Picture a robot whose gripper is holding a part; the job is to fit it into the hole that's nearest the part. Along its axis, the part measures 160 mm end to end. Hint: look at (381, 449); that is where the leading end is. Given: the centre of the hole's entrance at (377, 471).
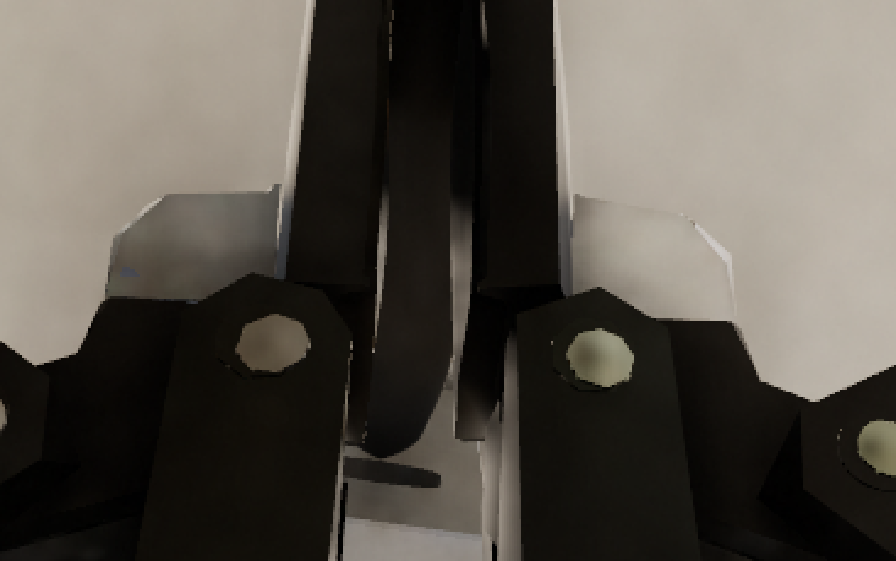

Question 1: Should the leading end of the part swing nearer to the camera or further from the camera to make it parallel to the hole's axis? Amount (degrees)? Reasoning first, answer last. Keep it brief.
If it were straight, the part would be seen about 58° from end-on
It's seen about 35° from end-on
Its rear end leans 58 - 35 = 23° nearer to the camera, so its leading end points further from the camera
Answer: Nearer, 23°
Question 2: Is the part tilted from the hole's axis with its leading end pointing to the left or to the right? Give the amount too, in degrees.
Right, 4°
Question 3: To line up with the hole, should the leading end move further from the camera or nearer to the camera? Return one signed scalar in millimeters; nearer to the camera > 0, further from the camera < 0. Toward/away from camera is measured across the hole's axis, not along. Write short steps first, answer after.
Leading end at (381, 449), hole at (377, 471)
Gap along the axis ≈ 1.7 mm
Pushed straight in, it lands at (378, 461)
Its miss has a component of 9.4 px further from the camera
Scale that way ≈ 4.87 px/mm
Offset = 9.4 / 4.87 = 1.9 mm
Answer: 1.9
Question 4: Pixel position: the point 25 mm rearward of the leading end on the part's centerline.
(396, 308)
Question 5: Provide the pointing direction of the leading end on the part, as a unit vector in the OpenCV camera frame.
[-0.10, 0.70, 0.70]
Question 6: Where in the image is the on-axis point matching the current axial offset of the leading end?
(380, 458)
